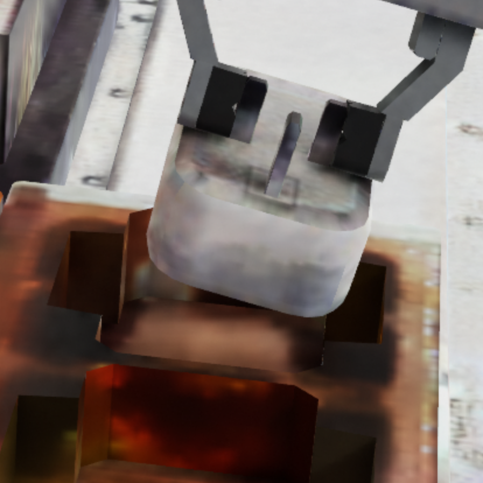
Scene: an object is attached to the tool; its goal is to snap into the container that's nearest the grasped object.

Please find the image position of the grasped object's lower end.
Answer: [250, 232]
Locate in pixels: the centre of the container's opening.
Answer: [221, 285]
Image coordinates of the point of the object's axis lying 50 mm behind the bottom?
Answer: [300, 78]
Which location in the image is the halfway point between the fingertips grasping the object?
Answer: [278, 154]
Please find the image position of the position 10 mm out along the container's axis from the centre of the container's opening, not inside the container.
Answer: [224, 254]
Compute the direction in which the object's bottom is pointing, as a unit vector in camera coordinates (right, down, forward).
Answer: [-0.24, 0.82, 0.51]
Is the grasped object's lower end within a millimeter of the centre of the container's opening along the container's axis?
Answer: No
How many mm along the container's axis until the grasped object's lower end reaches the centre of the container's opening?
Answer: 17.4 mm
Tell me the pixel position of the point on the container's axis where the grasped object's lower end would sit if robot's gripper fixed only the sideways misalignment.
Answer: [226, 230]
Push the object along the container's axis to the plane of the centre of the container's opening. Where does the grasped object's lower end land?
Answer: [245, 286]
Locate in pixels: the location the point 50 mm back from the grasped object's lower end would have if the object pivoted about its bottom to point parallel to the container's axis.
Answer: [266, 67]
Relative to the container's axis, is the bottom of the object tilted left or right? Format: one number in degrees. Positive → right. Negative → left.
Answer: -11
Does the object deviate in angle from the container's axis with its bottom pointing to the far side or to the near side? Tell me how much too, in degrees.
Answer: Far side, 3 deg
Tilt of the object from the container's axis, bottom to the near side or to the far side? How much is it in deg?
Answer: Far side, 3 deg
